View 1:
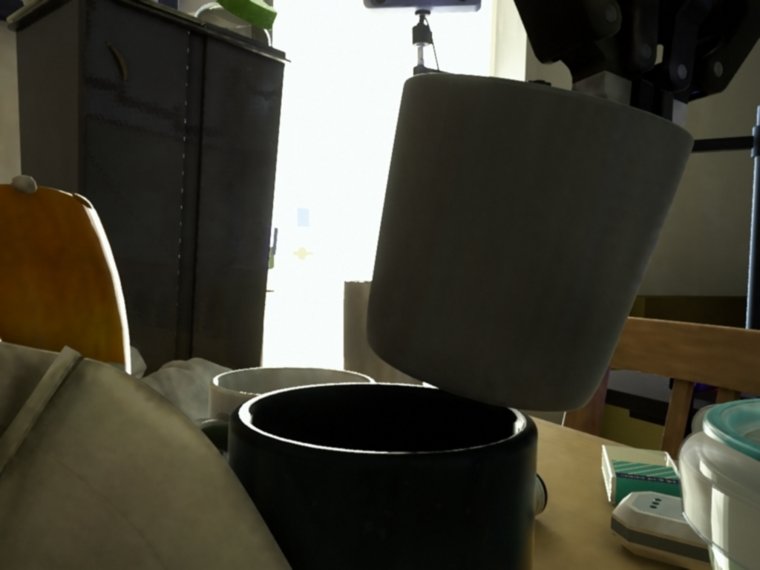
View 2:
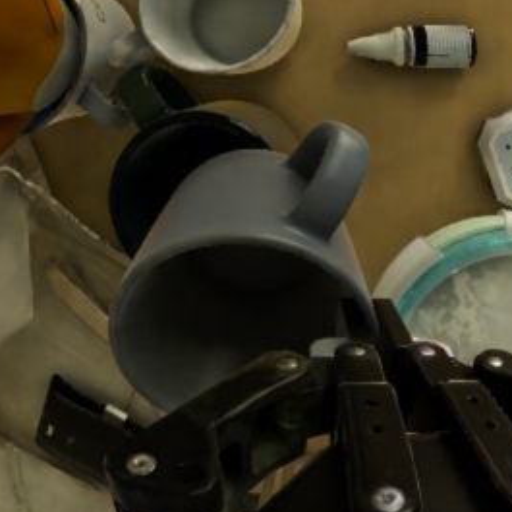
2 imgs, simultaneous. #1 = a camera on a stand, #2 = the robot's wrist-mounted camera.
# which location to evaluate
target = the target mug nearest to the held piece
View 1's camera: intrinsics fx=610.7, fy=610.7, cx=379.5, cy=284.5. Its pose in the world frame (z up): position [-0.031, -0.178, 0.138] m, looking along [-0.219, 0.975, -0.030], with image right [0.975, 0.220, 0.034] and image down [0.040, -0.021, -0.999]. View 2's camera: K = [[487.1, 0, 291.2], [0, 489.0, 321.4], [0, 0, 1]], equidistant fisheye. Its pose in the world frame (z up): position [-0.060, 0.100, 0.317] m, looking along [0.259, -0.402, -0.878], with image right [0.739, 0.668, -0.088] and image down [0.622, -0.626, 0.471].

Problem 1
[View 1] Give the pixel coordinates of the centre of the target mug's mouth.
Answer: (383, 410)
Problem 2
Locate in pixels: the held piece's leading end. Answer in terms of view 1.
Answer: (475, 365)
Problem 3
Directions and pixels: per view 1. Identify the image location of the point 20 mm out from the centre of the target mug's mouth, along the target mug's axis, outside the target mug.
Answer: (385, 347)
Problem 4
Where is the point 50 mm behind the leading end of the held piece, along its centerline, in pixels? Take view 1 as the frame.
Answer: (514, 219)
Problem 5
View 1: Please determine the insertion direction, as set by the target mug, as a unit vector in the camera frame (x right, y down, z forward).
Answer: [-0.03, 1.00, 0.03]
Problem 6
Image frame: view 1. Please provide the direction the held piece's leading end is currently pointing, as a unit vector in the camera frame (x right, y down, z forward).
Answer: [-0.23, 0.96, 0.17]
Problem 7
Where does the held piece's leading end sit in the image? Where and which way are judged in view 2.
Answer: (254, 224)
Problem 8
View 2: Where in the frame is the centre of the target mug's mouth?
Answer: (193, 207)
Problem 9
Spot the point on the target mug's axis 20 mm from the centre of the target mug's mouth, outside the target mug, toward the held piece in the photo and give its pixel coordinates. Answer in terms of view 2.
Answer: (181, 218)
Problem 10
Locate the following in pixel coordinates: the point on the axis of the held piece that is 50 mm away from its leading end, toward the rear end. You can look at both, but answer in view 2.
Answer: (247, 291)
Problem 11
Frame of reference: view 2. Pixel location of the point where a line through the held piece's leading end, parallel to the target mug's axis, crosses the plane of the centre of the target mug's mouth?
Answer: (258, 216)
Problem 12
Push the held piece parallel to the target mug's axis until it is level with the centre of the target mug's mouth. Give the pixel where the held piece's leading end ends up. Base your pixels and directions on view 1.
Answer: (473, 405)
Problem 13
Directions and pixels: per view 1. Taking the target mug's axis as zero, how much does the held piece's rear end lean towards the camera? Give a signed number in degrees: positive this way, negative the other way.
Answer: 7
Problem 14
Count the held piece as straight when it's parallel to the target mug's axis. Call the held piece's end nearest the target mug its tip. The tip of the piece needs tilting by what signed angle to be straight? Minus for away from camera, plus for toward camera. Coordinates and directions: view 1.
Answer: +7°
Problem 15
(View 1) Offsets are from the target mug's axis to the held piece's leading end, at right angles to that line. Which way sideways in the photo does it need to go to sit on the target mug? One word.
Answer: left
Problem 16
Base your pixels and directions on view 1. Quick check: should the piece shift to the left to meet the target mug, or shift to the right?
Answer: It should shift to the left.
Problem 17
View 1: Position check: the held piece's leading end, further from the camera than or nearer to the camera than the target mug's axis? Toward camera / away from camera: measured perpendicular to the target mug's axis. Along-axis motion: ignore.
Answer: further
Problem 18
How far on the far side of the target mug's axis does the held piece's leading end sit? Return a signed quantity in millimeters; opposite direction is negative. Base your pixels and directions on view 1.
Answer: 14
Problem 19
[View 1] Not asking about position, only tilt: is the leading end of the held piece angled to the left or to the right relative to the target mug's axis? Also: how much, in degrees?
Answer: left, 12°
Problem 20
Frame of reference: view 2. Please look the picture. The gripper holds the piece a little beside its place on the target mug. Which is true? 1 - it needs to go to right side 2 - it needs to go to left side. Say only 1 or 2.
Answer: 2
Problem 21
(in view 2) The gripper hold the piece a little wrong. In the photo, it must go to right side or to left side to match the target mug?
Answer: Left side
